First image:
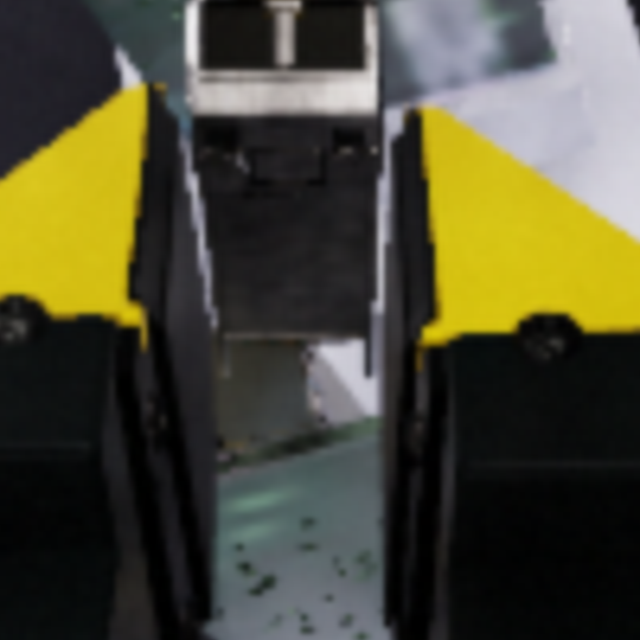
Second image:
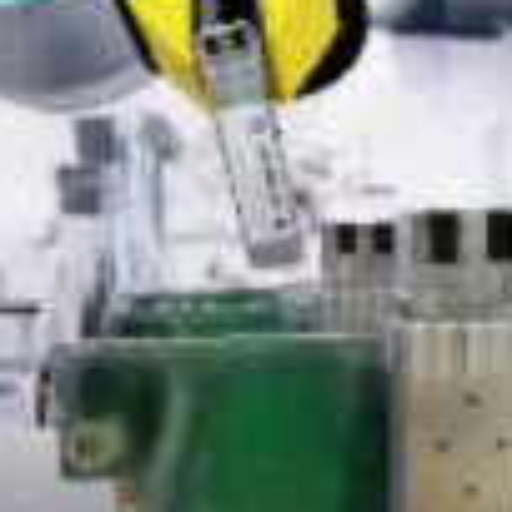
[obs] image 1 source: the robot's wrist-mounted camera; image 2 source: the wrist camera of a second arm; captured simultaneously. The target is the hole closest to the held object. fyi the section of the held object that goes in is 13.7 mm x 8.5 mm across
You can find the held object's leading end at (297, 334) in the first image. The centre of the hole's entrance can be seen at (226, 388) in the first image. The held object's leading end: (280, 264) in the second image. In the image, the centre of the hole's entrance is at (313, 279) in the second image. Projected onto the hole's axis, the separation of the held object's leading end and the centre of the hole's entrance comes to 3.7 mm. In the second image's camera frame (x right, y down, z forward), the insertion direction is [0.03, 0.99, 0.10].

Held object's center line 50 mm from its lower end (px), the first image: (285, 82)
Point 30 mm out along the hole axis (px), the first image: (141, 293)
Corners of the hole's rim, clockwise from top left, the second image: (281, 279), (339, 278), (345, 279), (285, 280)
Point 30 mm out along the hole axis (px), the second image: (309, 153)
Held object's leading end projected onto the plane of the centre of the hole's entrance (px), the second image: (280, 280)
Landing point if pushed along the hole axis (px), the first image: (305, 345)
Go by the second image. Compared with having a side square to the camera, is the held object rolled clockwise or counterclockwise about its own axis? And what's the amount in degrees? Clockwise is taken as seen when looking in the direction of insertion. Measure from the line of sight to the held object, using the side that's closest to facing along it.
Hard to tell from this view: somewhere between 32° clockwise and 8° counterclockwise. A closer look or another angle would help.
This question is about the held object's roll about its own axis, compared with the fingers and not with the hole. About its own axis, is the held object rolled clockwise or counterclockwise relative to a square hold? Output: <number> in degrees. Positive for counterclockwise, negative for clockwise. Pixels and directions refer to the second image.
0
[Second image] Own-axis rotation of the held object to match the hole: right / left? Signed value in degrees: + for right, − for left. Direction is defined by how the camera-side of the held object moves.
12
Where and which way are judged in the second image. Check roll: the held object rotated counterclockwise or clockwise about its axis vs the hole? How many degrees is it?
Clockwise, 12°
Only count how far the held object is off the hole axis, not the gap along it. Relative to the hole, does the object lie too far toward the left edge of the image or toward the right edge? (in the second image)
It lies too far toward the left edge.
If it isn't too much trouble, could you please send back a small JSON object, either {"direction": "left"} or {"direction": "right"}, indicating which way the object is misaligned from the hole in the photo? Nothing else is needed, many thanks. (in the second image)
{"direction": "left"}
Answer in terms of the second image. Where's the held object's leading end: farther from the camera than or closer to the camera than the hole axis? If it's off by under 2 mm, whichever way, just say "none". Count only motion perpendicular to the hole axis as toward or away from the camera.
Closer
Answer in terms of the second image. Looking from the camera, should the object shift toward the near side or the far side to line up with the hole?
Far side
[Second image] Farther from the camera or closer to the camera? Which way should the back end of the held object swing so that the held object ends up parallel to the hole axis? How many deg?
Farther, 4°
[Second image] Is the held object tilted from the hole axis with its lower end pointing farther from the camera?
Yes
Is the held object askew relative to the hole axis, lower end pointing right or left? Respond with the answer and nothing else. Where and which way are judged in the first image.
Left
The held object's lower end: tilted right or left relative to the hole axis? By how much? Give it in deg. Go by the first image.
Left, 11°
